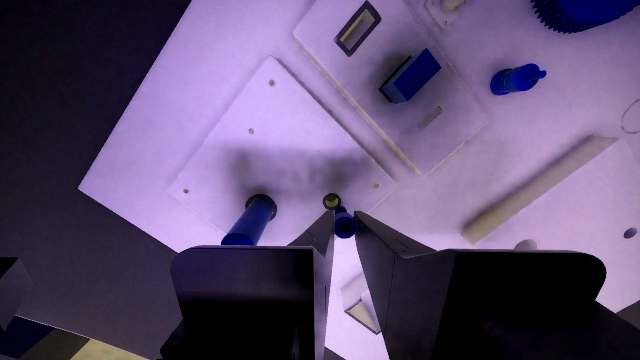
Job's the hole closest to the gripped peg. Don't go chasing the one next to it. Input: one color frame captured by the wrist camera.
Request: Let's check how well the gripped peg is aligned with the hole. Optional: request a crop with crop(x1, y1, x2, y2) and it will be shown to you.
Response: crop(270, 160, 370, 260)
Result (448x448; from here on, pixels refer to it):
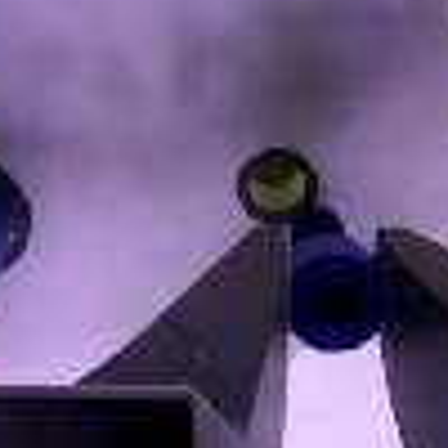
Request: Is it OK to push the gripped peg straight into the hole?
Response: No. Swing the gripped peg's back end 9 degrees further from the camera, pivoting on its leading end. Shift the gripped peg 4.4 mm to the left and 7.7 mm nearer to the camera. Then slide it straight in.
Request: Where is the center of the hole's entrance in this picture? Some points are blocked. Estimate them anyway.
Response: (277, 187)
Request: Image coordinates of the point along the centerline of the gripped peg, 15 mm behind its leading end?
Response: (325, 265)
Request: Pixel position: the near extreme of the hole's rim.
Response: (271, 161)
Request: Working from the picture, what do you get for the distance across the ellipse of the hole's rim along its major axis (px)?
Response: 57
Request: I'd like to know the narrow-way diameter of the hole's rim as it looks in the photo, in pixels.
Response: 52
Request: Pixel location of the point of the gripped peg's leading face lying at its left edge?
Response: (289, 235)
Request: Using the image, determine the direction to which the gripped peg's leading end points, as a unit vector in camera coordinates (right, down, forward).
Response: [0.02, -0.15, 0.99]
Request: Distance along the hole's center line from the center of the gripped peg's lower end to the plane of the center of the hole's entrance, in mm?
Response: 1.4 mm
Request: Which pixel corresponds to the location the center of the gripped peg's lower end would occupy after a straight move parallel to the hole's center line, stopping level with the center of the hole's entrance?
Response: (314, 225)
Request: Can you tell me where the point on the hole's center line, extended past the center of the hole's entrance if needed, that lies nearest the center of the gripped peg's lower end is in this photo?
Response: (278, 191)
